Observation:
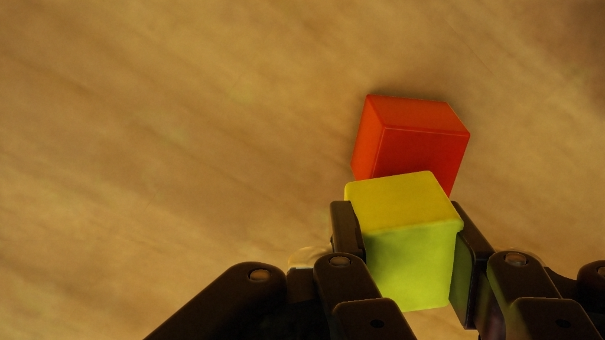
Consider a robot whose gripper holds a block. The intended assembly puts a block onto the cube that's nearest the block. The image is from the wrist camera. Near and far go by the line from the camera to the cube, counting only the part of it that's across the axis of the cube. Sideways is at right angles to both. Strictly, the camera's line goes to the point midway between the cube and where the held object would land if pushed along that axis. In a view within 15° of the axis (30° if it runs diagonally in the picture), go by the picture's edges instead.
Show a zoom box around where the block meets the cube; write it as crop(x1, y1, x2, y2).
crop(230, 50, 520, 340)
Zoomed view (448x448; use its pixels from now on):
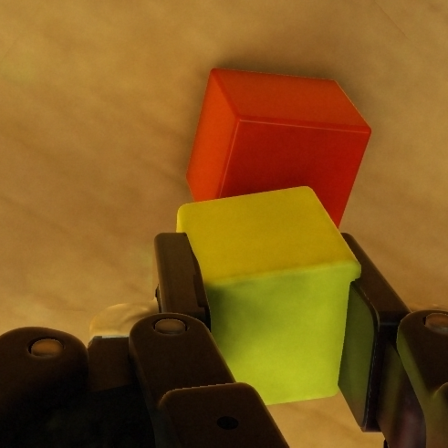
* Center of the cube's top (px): [288, 185]
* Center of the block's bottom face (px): [240, 253]
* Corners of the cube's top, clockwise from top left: [235, 117], [375, 129], [335, 246], [206, 238]
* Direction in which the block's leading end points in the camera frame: [-0.02, -0.39, 0.92]
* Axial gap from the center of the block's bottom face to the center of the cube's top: 18.8 mm
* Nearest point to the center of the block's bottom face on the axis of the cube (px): [314, 230]
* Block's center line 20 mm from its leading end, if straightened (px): [264, 313]
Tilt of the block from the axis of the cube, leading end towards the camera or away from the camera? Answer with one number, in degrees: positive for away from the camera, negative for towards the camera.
9.6
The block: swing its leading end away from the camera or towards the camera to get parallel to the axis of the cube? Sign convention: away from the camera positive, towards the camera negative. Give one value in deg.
-9.6
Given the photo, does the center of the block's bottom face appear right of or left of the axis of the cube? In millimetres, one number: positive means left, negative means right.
16.3
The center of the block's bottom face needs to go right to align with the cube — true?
Yes
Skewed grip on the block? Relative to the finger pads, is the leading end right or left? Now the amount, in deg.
0.4° left
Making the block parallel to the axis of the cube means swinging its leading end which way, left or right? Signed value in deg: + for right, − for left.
-0.6
